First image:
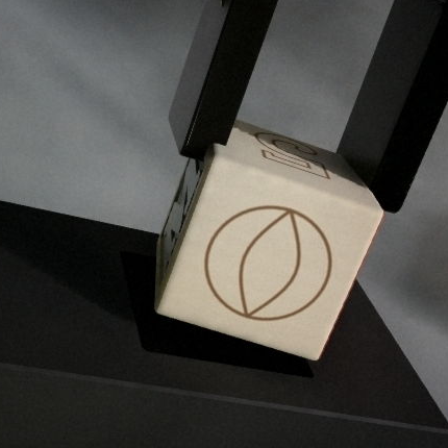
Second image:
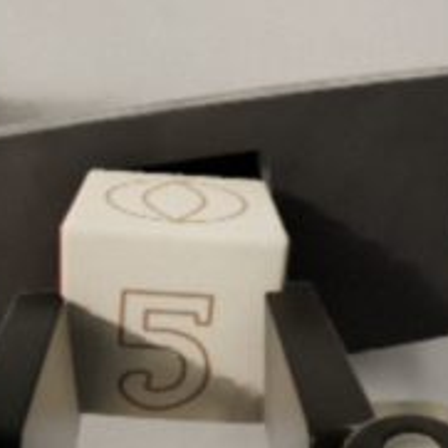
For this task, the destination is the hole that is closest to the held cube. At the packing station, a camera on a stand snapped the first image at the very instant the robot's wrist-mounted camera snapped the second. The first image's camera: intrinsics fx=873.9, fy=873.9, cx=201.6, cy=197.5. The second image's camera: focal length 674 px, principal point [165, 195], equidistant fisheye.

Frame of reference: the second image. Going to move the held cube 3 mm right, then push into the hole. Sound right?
No. Swing the held cube's tail end 4.5° closer to the camera, pivoting on its leading end. Turn it 12.1° counterclockwise, as seen from its tail end. Then make that move, and push it straight in.
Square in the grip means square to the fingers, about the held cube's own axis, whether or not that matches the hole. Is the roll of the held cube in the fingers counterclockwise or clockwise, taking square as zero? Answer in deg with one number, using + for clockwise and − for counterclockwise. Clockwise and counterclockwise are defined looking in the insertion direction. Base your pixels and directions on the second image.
+6.3
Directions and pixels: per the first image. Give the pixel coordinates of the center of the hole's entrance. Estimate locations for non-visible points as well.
[212, 311]
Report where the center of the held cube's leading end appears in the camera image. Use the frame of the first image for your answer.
[231, 300]
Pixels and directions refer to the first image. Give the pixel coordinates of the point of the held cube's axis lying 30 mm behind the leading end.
[290, 156]
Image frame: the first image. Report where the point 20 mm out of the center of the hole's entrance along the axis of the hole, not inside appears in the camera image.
[250, 221]
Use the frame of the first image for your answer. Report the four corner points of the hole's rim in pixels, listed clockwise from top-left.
[119, 250], [267, 280], [315, 378], [142, 350]
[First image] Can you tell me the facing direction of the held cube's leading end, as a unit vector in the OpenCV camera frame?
[-0.34, 0.89, 0.32]
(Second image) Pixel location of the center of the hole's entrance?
[187, 247]
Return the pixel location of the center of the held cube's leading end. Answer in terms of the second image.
[172, 254]
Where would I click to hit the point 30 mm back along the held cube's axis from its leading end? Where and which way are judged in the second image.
[168, 334]
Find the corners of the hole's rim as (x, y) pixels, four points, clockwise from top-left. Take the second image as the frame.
[83, 175], [266, 148], [285, 315], [113, 338]
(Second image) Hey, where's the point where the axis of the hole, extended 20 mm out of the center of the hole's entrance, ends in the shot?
[188, 284]
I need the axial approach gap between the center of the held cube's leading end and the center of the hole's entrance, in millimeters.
3 mm
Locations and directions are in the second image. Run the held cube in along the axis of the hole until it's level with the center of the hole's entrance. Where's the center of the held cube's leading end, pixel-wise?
[172, 249]
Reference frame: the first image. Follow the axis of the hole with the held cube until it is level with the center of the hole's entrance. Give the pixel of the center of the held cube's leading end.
[225, 313]
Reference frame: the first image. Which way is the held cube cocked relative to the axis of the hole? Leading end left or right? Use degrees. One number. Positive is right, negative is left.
+1.0
